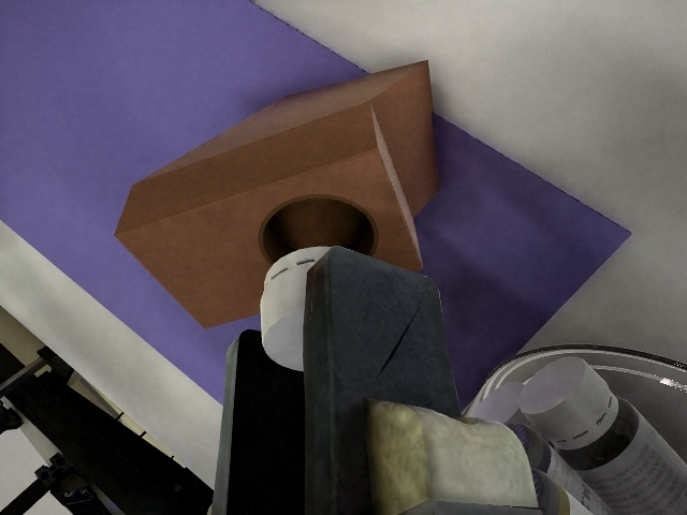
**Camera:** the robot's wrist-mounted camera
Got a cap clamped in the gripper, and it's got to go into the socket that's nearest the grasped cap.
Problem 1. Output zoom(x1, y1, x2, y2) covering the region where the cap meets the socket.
zoom(260, 150, 480, 370)
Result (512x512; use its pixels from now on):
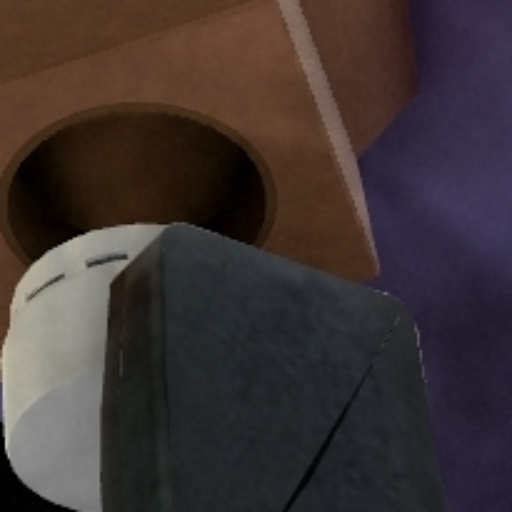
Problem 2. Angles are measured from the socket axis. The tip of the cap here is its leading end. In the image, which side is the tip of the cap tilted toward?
Left
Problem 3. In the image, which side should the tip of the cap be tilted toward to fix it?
Right
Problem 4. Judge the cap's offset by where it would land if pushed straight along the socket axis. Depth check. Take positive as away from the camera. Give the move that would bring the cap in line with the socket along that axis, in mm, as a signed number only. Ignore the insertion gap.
+2
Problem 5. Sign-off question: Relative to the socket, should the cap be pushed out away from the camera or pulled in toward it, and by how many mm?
Out away from the camera, 2 mm
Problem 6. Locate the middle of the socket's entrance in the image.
[137, 211]
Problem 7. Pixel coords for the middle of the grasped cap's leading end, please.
[137, 308]
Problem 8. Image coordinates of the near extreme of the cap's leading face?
[135, 222]
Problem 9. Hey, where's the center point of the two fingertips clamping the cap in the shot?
[140, 382]
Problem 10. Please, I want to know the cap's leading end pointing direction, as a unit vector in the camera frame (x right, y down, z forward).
[-0.09, -0.74, 0.66]
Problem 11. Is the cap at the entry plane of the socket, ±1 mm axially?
no
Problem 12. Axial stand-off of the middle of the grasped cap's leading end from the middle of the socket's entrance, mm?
13 mm
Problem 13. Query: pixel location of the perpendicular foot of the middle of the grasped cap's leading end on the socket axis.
[140, 321]
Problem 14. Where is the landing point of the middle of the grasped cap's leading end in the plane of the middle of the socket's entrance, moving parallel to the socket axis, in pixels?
[134, 198]
